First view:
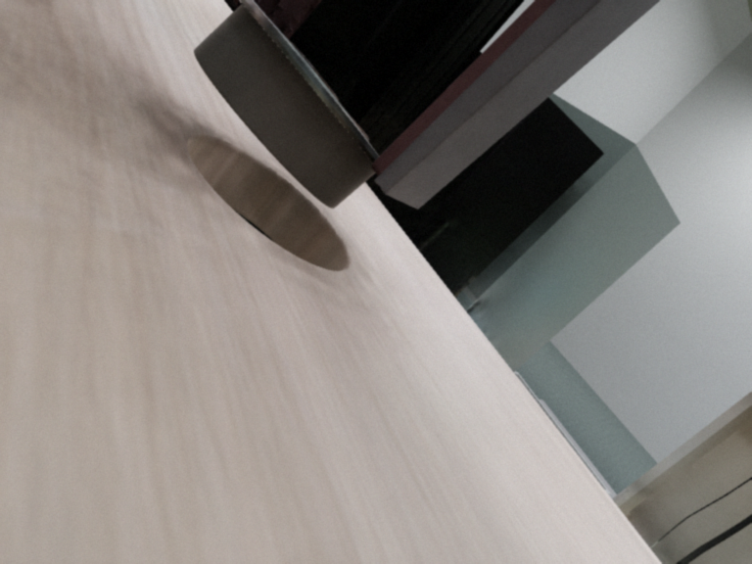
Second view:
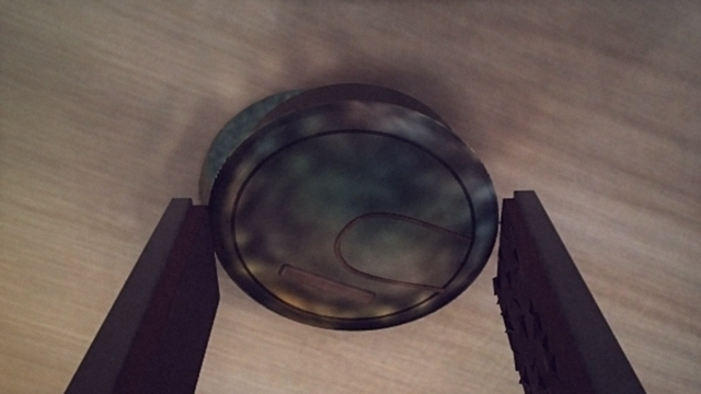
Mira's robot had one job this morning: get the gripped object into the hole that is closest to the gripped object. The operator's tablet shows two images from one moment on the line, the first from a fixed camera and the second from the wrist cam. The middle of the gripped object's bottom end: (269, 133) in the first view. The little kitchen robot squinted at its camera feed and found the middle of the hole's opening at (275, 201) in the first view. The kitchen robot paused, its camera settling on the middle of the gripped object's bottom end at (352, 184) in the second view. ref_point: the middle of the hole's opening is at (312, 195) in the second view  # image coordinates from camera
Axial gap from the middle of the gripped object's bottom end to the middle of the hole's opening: 12 mm
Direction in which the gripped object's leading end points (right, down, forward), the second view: [0.01, -0.59, 0.81]
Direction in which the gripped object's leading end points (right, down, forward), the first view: [-0.77, 0.63, 0.13]

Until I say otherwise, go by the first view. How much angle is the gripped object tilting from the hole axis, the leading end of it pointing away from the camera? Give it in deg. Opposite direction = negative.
-6

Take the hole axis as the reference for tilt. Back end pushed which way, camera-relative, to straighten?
Toward the camera.

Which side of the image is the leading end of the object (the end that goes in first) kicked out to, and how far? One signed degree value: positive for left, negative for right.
9°

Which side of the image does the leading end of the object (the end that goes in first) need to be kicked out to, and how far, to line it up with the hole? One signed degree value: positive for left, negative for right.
-9°
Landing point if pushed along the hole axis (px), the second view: (347, 159)

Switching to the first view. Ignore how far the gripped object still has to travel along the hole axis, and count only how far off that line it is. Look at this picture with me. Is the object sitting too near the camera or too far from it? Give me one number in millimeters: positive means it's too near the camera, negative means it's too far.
+2 mm

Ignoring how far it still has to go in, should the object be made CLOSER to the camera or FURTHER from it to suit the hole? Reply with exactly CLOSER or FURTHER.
FURTHER
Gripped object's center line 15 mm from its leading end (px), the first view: (321, 86)
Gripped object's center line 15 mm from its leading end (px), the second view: (351, 236)
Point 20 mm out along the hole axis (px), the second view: (315, 245)
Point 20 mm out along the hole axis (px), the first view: (331, 134)
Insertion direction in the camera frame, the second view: [-0.07, -0.45, 0.89]
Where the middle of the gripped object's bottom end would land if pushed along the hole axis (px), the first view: (237, 174)

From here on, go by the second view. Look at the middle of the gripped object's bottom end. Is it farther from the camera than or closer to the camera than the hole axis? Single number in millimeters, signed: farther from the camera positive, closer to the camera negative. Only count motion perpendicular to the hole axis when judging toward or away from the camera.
-7

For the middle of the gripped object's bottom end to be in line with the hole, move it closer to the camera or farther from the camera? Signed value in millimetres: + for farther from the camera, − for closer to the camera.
7
